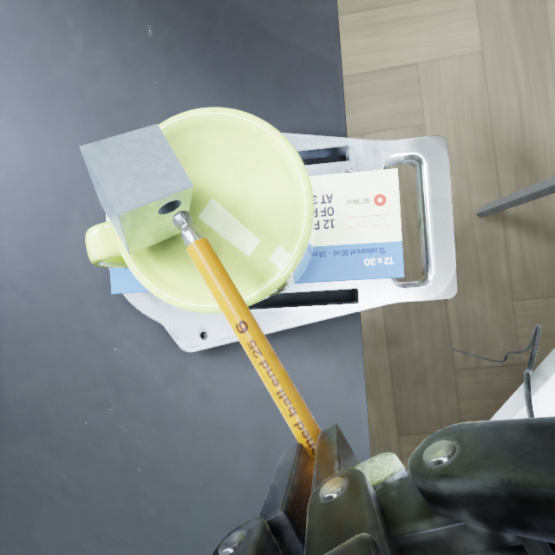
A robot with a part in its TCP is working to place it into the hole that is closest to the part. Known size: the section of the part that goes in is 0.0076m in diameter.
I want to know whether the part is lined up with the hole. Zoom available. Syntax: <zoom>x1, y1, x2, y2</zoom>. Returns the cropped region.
<zoom>130, 170, 230, 270</zoom>
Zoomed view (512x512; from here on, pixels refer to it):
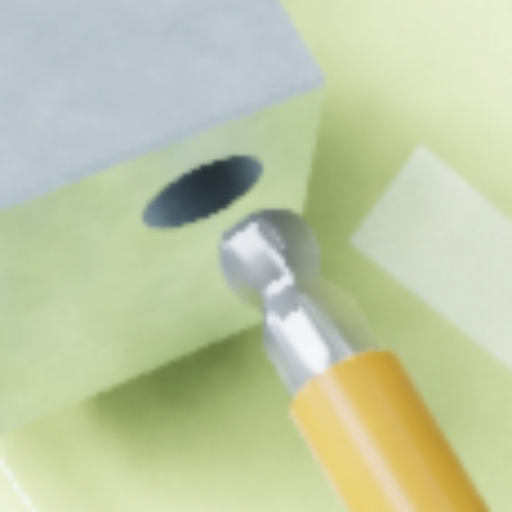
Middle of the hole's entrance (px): (203, 193)
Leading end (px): (252, 228)
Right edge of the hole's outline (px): (262, 163)
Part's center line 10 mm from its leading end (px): (329, 359)
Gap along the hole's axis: 3.4 mm
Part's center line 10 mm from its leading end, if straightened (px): (331, 363)
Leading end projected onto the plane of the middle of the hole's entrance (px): (226, 182)
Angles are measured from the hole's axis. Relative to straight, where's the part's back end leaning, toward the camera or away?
It's leaning toward the camera.
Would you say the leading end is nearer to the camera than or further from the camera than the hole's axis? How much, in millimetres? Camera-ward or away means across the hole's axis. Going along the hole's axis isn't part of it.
Further, 0.2 mm
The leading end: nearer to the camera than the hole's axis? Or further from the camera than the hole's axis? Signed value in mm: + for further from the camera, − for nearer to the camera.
0.2
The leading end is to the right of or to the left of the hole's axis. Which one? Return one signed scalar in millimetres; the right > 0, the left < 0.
1.5
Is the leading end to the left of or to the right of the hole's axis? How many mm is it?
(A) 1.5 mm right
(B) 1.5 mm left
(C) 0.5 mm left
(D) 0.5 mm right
A
